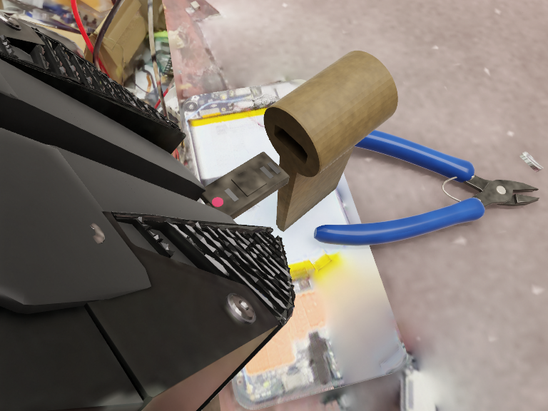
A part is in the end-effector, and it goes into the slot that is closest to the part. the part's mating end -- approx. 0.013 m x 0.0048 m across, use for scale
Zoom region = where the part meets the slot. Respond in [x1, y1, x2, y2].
[180, 90, 330, 240]
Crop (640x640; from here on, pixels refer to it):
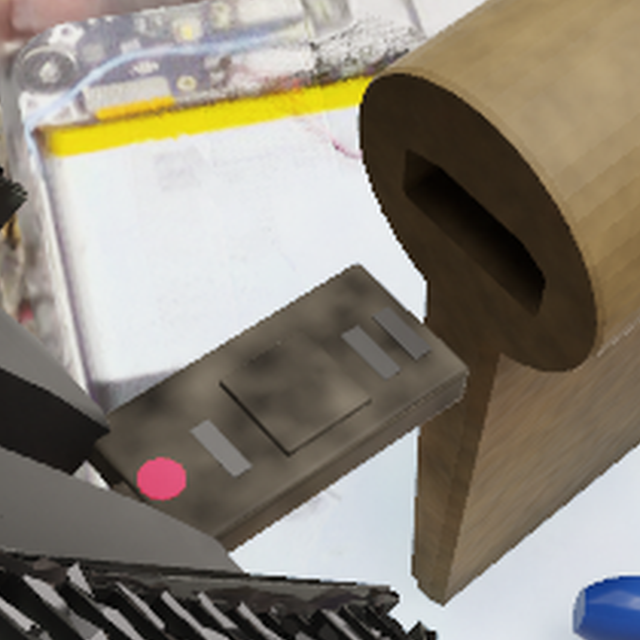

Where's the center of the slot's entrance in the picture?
(472, 228)

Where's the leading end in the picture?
(412, 326)

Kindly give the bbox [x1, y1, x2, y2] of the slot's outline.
[403, 149, 545, 316]

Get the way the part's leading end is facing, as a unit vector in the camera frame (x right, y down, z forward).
[0.75, -0.52, 0.42]

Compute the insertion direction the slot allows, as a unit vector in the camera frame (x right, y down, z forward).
[0.74, -0.59, 0.32]

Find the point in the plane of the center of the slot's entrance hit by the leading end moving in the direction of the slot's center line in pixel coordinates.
(495, 264)

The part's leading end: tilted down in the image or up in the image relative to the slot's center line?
down

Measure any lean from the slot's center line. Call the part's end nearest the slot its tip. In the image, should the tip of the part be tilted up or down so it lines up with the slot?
up

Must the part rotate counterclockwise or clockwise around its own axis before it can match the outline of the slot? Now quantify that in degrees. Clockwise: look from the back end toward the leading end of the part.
clockwise, 2°

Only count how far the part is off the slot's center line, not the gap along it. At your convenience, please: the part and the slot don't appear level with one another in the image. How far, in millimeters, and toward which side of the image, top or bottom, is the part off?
Toward the bottom, 3.3 mm

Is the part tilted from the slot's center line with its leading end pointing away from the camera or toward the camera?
away

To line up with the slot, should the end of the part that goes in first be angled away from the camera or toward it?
toward
